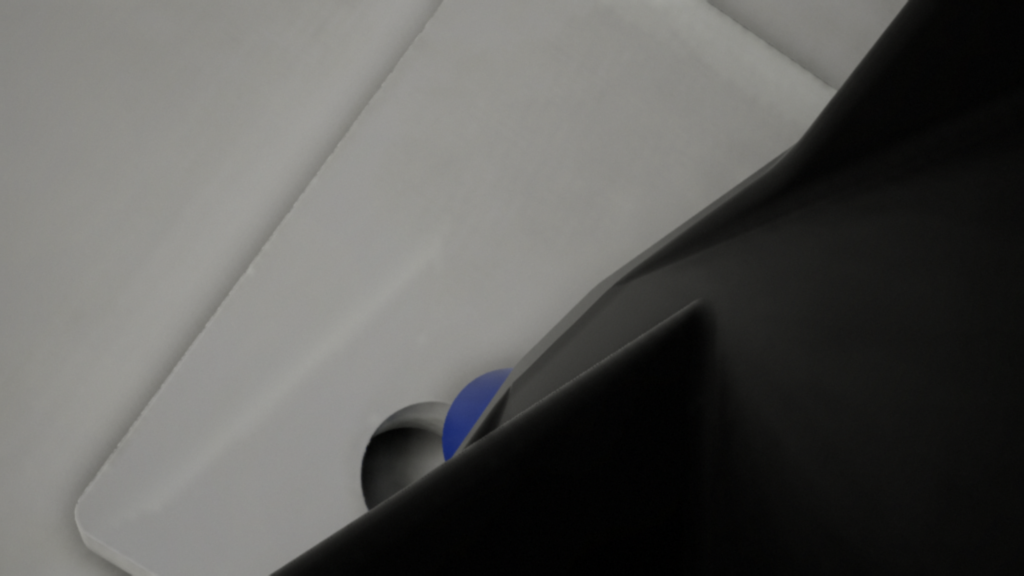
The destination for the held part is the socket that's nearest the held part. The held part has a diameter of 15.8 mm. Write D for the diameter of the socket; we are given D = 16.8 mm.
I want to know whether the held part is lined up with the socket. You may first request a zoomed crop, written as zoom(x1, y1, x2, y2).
zoom(260, 176, 660, 576)
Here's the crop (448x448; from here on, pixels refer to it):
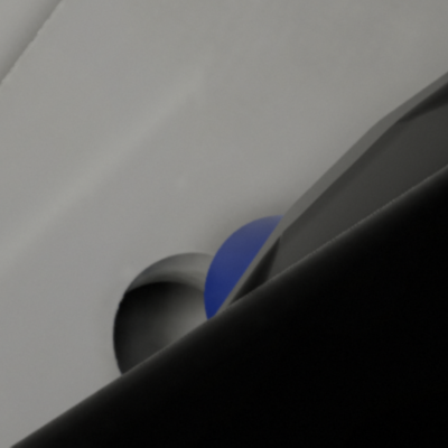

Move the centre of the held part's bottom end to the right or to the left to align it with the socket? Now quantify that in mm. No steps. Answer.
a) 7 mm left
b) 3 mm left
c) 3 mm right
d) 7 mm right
a

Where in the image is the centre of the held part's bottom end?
(280, 295)

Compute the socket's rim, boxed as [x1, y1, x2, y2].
[114, 253, 280, 423]

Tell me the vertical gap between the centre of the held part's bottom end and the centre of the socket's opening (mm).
5 mm

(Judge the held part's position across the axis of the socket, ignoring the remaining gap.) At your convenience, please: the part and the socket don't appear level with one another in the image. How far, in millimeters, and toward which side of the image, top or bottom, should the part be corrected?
Toward the bottom, 4 mm

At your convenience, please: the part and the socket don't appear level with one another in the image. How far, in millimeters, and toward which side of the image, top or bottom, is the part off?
Toward the top, 4 mm

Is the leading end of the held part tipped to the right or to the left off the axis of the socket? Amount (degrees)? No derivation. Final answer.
0 degrees

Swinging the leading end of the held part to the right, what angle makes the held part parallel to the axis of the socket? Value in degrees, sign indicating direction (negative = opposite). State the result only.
0

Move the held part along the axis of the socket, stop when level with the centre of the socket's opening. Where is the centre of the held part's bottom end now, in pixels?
(266, 304)

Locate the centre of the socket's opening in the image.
(199, 336)

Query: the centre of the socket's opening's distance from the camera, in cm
12.3 cm

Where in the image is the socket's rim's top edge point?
(201, 252)

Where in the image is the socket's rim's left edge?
(113, 331)

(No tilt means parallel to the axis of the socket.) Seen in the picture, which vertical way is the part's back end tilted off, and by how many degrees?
Down, 14°

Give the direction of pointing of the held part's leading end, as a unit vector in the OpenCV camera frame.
[-0.29, 0.10, 0.95]
